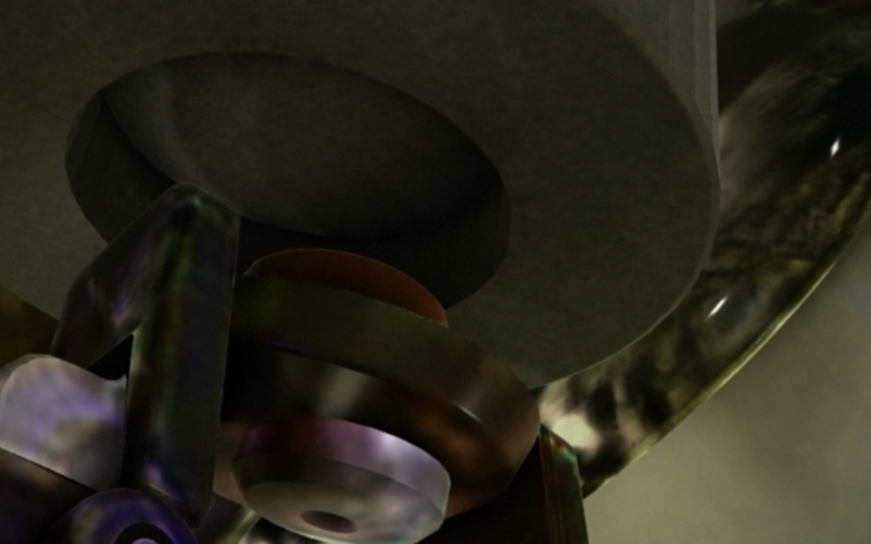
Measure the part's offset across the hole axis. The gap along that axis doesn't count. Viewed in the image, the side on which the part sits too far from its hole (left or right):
Right

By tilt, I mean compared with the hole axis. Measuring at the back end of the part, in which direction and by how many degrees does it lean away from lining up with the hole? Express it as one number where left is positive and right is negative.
+4°

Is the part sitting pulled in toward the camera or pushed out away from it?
Pushed out away from the camera, 4 mm.

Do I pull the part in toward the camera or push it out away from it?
Pull it in toward the camera, 4 mm.

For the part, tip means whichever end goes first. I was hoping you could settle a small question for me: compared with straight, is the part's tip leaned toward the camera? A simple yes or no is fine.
Yes
